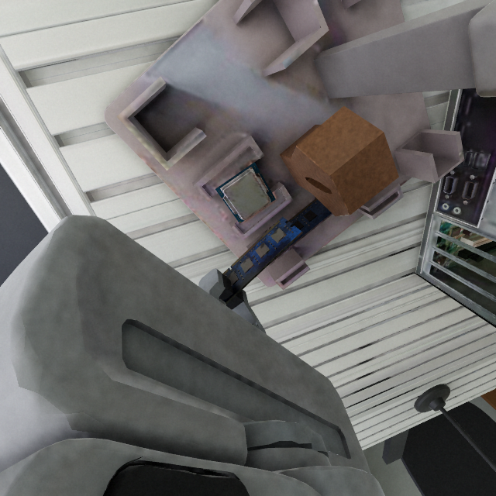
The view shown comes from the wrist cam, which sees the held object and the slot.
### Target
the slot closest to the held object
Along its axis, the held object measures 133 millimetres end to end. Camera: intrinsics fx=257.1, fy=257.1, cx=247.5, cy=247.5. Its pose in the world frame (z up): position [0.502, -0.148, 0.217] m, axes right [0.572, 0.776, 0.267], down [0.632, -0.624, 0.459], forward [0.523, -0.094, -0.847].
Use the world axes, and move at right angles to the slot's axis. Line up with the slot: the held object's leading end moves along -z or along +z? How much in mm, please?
-z, 9.5 mm
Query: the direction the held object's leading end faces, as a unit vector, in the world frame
[-0.07, 1.00, -0.05]
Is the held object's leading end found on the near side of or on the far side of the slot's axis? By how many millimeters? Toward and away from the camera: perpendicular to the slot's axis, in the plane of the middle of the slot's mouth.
Hard to tell from this view: probably between 13.0 mm to the near side and 1.0 mm to the near side. A closer look or another angle would help.
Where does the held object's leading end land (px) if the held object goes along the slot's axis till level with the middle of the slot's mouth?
(328, 195)
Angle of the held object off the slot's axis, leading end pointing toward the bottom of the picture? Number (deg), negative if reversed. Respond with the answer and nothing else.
-5
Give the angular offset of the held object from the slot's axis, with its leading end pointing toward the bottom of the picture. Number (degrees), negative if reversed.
-5
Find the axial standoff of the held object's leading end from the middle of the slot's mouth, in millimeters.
31.0 mm
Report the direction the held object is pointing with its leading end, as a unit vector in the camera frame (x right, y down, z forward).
[0.72, -0.69, -0.09]
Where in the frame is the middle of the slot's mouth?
(317, 184)
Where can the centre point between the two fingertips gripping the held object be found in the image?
(222, 283)
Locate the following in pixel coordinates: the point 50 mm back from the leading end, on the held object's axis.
(239, 273)
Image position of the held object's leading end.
(292, 224)
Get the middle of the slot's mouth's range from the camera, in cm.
19.1 cm
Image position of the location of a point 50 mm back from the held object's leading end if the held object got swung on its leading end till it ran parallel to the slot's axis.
(236, 268)
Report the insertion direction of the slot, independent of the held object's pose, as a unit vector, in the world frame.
[0.00, 1.00, 0.00]
